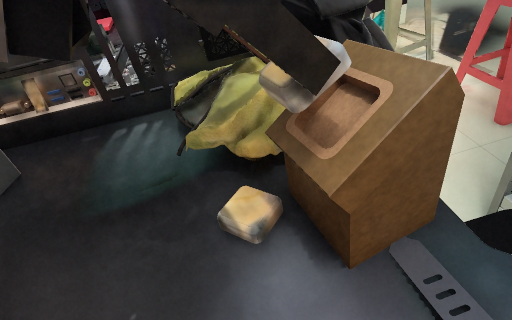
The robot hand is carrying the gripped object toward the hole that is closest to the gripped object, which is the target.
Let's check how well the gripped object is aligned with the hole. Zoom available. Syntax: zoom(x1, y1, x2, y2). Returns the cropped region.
zoom(240, 40, 440, 240)
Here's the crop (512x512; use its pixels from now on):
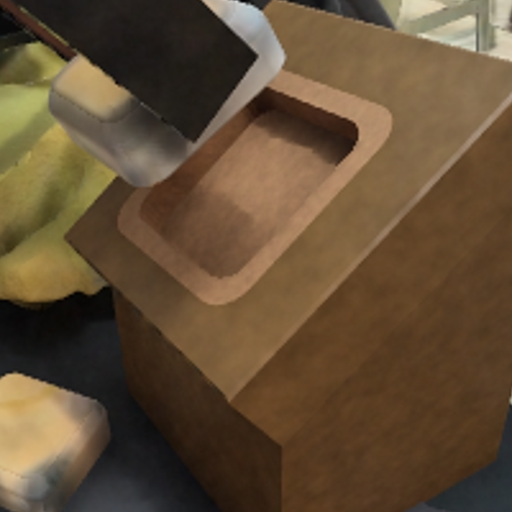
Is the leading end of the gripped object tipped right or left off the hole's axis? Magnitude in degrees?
7° left
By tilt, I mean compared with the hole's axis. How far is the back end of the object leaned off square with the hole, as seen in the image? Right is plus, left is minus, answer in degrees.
7°
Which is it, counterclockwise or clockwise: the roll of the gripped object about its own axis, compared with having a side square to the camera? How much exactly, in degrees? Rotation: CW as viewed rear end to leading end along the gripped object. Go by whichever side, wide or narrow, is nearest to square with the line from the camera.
15° counterclockwise
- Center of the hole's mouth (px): [238, 175]
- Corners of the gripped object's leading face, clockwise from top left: [67, 139], [193, 20], [299, 58], [148, 199]
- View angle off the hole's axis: 51°
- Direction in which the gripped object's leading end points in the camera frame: [0.57, 0.57, 0.59]
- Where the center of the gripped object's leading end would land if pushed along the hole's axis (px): [234, 172]
